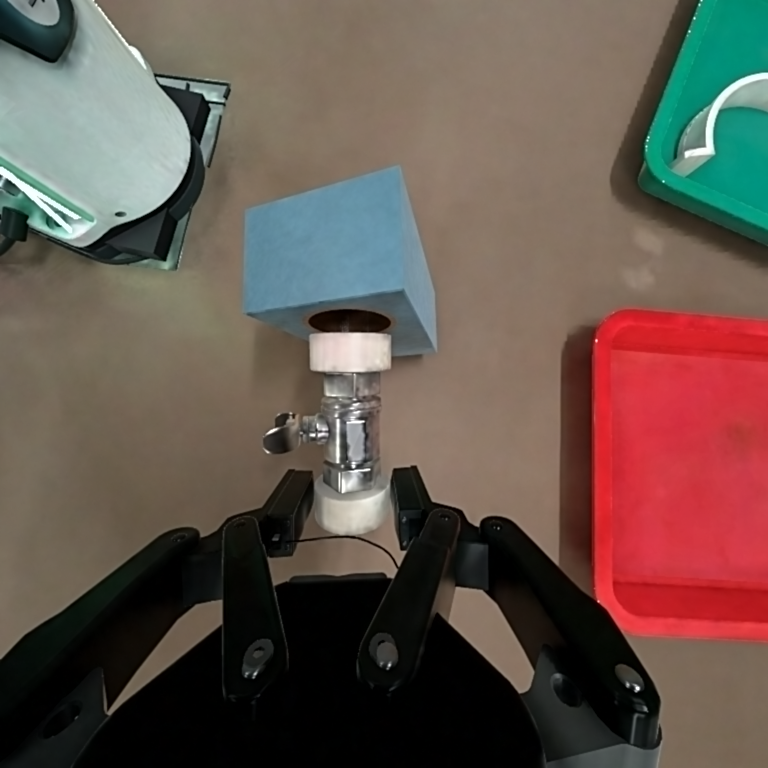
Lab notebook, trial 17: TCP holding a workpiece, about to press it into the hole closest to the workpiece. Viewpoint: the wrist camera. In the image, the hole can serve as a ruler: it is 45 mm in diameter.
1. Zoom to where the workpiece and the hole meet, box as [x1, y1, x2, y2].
[140, 230, 540, 630]
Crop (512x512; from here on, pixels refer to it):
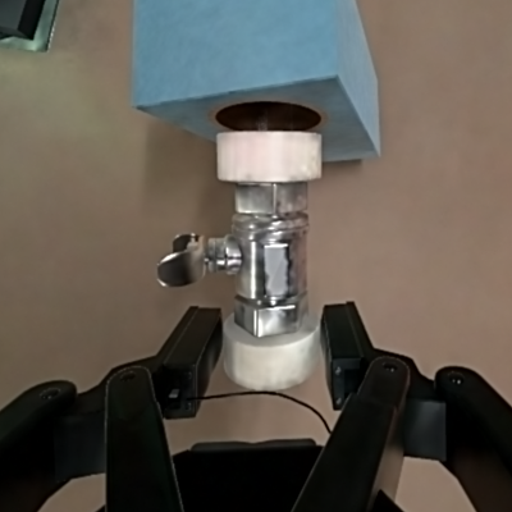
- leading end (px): (269, 134)
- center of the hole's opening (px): (269, 120)
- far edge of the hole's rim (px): (269, 134)
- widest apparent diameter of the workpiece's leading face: 104 px
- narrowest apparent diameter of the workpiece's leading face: 6 px
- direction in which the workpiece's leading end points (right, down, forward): [0.00, -0.99, -0.12]
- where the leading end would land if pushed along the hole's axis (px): (269, 119)
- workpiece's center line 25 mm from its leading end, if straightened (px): (270, 193)
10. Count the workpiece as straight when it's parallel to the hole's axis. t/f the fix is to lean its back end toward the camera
true
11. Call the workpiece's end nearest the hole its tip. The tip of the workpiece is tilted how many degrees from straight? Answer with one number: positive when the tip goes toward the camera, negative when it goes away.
+12°
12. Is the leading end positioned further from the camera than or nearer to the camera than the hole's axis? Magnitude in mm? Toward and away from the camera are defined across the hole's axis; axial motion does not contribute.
2.0 mm nearer
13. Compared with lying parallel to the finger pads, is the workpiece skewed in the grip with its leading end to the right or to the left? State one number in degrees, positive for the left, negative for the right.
-1
